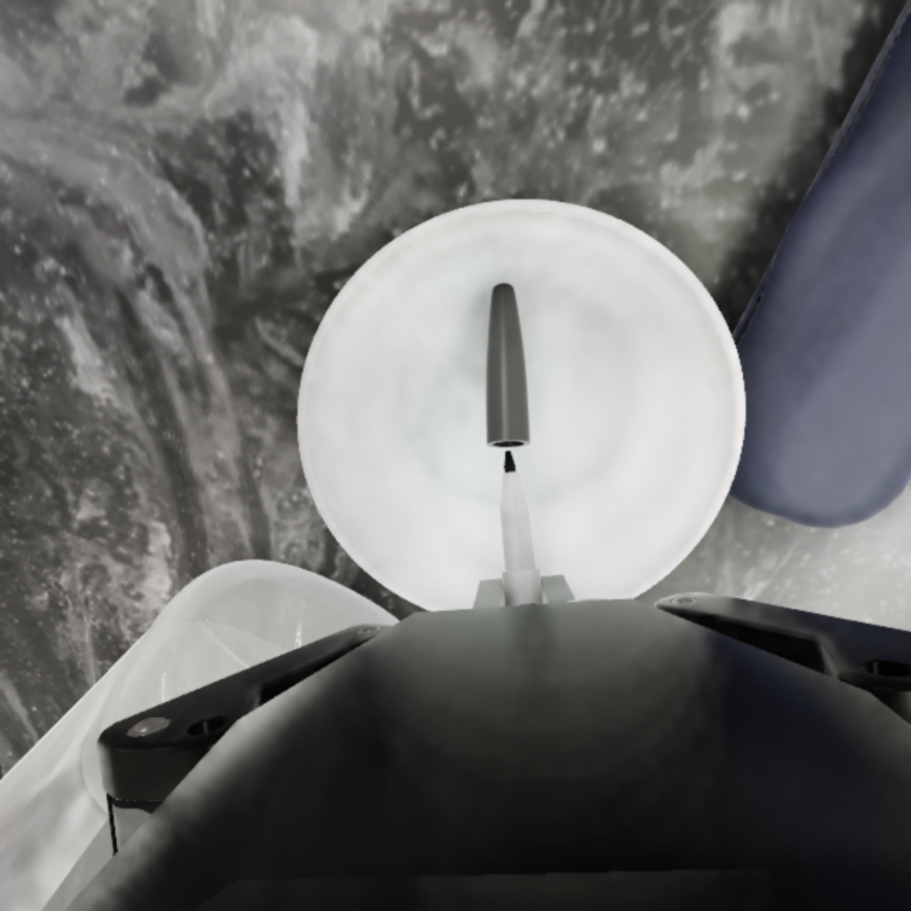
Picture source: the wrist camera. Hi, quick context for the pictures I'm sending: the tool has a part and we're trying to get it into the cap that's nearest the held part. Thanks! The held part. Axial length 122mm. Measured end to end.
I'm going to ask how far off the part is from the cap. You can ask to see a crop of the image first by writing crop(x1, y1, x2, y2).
crop(410, 400, 560, 550)
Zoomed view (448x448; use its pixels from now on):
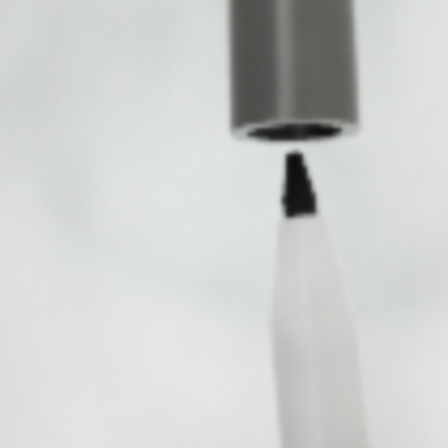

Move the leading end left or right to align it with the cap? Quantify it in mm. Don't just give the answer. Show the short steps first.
Leading end at [293, 149], cap at [295, 132]
Gap along the axis ≈ 1.7 mm
Pushed straight in, it lands at [293, 132]
Its miss has a component of 2.2 px left
Scale that way ≈ 10.23 px/mm
Offset = 2.2 / 10.23 = 0.2 mm
Answer: 0.2 mm right

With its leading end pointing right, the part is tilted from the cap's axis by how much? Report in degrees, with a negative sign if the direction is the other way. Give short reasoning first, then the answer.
Leading end at [293, 149]
20 mm back along its center line: [315, 352]
If it were straight, that would be at [300, 353]
The difference has a component of 14.9 px right
At about 10.44 px/mm, that's 14.9 / 10.44 = 1.4 mm
Its back end leans asin(1.4 / 20) = 4° that way, so its leading end points left
Answer: -4

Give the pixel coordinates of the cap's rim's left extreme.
[247, 134]

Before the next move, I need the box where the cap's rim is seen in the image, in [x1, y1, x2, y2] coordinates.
[247, 123, 343, 140]

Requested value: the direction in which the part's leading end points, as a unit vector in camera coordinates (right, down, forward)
[-0.09, -0.98, 0.18]

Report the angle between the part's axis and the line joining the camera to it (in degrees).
79

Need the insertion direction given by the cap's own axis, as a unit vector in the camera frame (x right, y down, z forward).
[-0.02, -0.99, 0.16]
